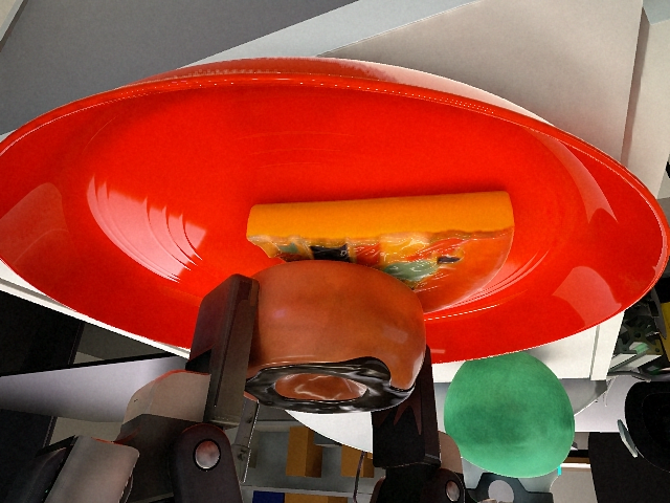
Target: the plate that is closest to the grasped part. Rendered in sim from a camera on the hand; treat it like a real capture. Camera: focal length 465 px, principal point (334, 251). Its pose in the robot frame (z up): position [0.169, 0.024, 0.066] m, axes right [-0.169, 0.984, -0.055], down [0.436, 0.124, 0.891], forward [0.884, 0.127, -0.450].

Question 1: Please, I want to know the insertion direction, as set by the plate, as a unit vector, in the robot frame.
[0.00, 0.00, -1.00]
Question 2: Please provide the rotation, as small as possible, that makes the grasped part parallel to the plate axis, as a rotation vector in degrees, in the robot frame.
[0, 6, 0]
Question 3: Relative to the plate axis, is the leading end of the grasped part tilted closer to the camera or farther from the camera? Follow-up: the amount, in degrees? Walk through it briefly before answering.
If it were straight, the grasped part would be seen about 70° from end-on
It's seen about 64° from end-on
Its tail end leans 70 - 64 = 6° closer to the camera, so its leading end points farther from the camera
So: 6° farther
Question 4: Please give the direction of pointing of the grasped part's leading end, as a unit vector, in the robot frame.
[0.11, 0.00, -0.99]
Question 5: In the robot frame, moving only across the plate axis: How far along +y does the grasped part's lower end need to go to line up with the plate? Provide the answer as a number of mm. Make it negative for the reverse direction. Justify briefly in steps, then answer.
Move right ≈ -0.4 mm, along [-0.12, 0.99, 0.00]
Move farther from the camera ≈ 1.9 mm, along [0.99, 0.12, 0.00]
y: -0.4 × 0.99 + 1.9 × 0.12 = -0.2 mm
So: -0.2
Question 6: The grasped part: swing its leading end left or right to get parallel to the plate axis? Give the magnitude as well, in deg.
1° right
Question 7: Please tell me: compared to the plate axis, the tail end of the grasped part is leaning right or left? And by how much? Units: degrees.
1° right
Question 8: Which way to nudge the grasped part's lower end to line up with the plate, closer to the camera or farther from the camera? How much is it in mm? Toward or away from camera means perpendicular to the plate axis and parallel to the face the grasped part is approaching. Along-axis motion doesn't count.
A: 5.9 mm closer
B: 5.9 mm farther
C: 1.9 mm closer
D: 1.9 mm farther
D
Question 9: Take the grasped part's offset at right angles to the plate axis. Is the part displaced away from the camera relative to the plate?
No
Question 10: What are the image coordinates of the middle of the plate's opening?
(323, 299)
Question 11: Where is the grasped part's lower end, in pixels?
(324, 309)
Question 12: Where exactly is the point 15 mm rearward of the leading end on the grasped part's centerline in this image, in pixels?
(321, 356)
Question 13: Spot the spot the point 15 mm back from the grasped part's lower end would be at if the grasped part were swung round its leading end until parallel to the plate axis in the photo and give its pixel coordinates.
(320, 357)
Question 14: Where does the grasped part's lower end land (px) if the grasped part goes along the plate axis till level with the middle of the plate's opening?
(324, 297)
